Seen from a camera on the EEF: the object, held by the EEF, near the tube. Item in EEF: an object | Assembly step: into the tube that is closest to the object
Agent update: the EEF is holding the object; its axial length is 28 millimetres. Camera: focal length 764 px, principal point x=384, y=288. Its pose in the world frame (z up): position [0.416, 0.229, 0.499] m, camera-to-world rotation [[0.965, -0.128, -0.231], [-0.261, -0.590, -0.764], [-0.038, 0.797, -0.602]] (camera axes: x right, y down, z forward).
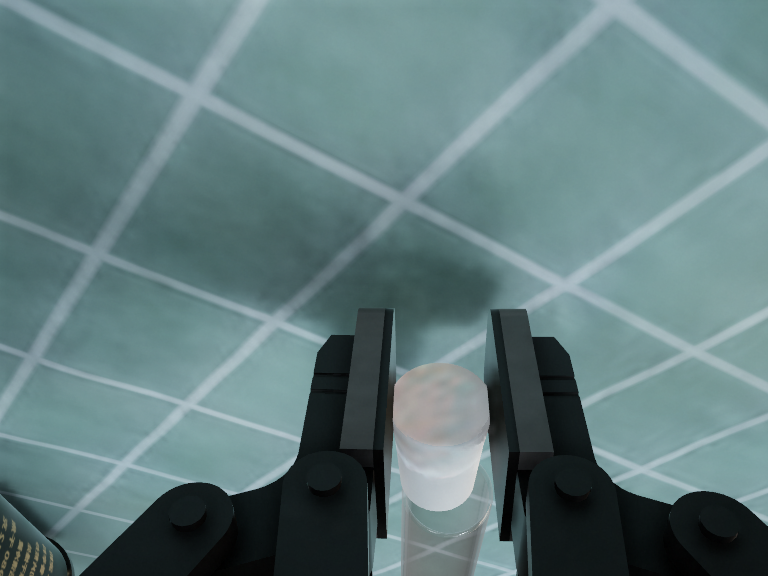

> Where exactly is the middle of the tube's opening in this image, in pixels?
x=447, y=491
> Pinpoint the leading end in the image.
x=437, y=479
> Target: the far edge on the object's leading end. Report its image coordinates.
x=441, y=447
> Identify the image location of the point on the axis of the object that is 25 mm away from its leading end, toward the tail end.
x=440, y=411
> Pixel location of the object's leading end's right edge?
x=474, y=483
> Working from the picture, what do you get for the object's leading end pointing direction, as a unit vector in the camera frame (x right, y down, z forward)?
[0.02, 0.70, 0.71]
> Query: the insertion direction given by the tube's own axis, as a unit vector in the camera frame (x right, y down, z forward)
[0.02, 0.60, 0.80]
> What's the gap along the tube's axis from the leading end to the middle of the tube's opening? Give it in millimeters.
2 mm
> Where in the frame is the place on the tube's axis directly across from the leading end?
x=447, y=487
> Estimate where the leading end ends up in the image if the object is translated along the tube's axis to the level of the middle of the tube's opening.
x=436, y=483
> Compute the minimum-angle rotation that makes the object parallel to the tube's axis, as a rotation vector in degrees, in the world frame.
[7, -2, -1]
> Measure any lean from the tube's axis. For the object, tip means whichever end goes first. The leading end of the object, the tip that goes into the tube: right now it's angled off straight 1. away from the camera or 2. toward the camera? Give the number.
2
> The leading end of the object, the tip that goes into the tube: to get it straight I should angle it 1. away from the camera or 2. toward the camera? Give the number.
1
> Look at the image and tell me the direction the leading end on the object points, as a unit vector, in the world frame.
[-0.23, -0.96, 0.13]
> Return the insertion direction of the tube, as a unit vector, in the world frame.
[-0.25, -0.97, 0.00]
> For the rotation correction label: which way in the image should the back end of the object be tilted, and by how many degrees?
Right, 1.7°
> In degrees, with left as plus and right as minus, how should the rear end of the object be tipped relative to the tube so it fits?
-1.7°
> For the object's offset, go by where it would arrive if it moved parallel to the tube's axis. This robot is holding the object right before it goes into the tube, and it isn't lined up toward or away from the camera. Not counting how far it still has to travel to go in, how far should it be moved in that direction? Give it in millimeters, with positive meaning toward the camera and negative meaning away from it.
+2 mm
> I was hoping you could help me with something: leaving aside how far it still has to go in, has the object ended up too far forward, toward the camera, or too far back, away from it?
back
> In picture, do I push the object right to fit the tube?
Yes
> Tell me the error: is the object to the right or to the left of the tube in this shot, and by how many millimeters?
To the left, 2 millimeters
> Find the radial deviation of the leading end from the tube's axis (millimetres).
3 mm
